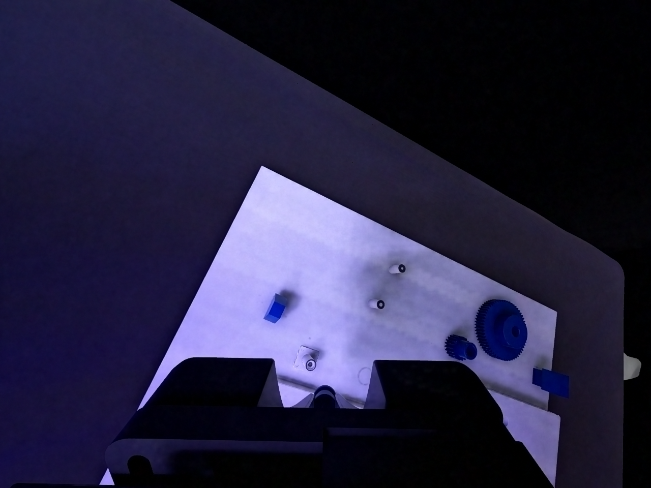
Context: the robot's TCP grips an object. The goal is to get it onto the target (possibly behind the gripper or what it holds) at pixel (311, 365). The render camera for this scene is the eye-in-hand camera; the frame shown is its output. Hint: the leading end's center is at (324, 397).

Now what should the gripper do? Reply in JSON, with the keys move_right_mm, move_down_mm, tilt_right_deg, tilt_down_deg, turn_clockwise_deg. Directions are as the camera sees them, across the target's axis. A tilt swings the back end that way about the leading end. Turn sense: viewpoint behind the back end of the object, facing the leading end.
{"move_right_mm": -0.1, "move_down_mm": -8.1, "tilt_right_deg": 17, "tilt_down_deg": 4, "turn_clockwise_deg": 0}
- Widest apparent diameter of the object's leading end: 26 px
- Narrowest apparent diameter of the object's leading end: 23 px
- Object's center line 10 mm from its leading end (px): (325, 404)
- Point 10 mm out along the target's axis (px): (314, 369)
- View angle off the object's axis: 18.7°
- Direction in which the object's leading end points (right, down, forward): [-0.01, 0.24, 0.97]
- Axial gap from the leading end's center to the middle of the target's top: 37 mm
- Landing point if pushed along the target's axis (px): (311, 376)
